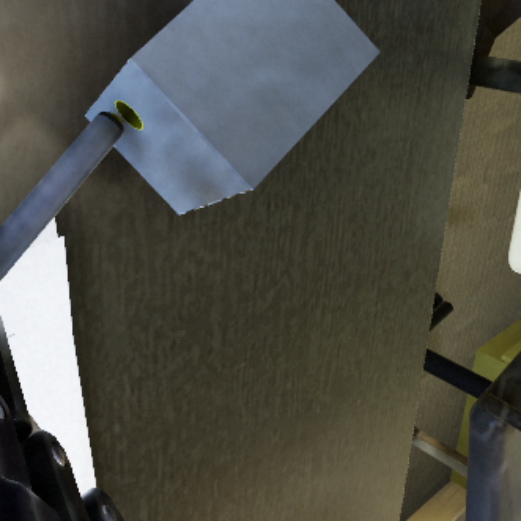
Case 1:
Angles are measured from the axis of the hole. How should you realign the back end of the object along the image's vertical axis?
Tilt it up
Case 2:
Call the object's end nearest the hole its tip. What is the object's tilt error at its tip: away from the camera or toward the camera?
The tip is off by 5° away from the camera.
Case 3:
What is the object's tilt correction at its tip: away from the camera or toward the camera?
The tip needs 5° toward the camera.
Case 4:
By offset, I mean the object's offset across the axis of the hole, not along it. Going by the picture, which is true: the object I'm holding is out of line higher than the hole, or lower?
higher
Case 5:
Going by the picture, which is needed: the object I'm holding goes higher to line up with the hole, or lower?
lower
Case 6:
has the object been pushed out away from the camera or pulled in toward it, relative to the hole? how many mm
pushed out away from the camera, 2.7 mm
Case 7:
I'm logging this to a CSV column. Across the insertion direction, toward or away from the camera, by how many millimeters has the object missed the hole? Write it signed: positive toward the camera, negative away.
-2.7
